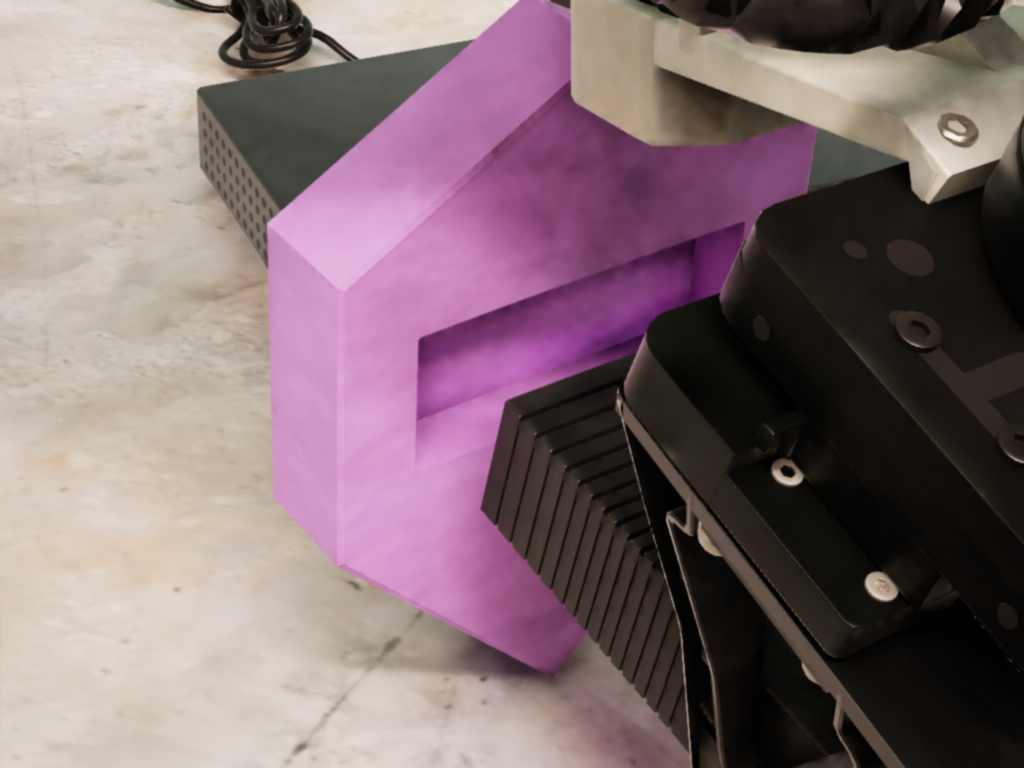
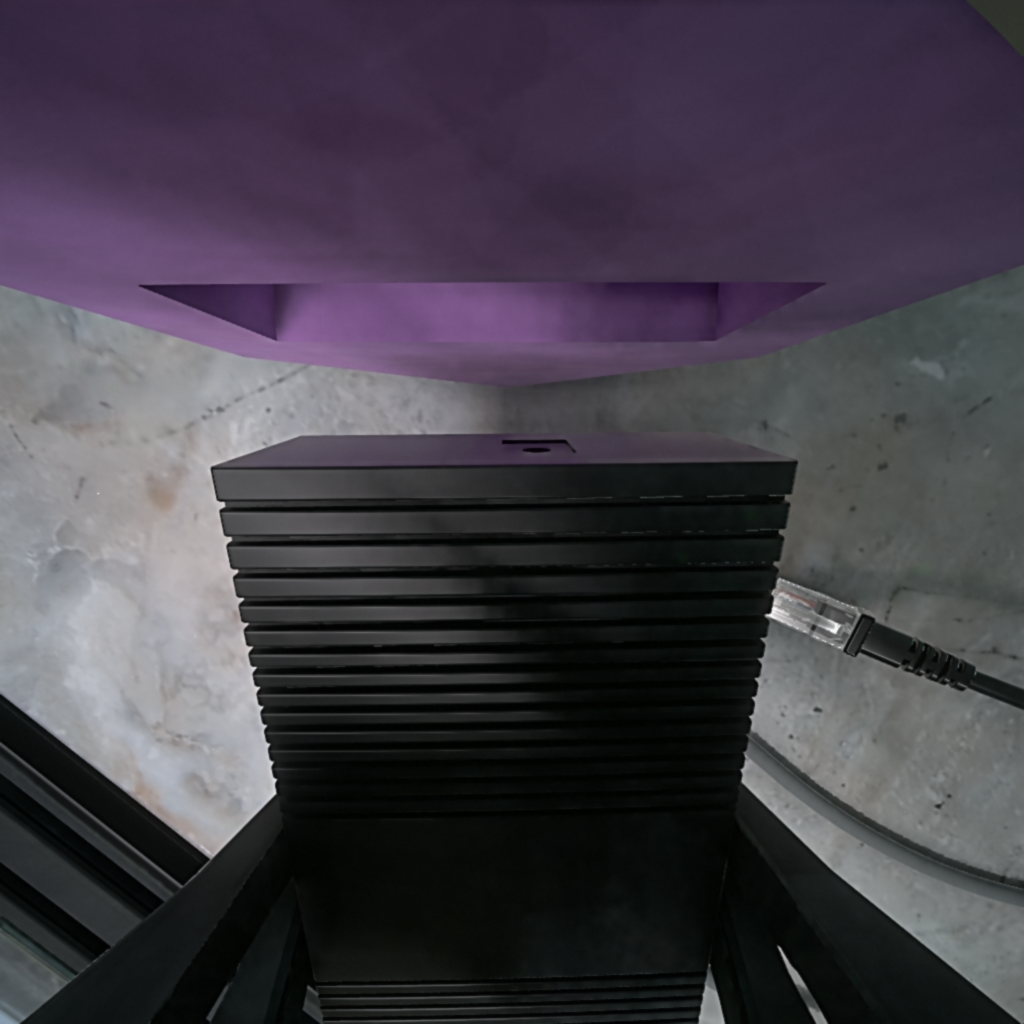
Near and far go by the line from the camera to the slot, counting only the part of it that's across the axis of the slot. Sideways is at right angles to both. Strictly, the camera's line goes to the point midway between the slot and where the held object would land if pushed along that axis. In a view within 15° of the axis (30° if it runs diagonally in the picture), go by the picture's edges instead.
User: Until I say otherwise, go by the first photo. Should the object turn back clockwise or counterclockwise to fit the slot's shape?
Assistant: counterclockwise
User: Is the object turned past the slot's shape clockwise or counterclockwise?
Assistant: clockwise
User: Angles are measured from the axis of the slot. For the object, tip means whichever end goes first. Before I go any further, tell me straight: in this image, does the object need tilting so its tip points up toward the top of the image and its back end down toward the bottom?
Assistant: No
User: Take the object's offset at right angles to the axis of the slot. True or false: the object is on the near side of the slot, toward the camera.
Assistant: False
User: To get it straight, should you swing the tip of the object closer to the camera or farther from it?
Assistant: farther
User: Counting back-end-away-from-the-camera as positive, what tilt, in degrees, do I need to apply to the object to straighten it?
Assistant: -7 degrees
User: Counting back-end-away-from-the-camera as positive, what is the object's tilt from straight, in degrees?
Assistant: 7 degrees
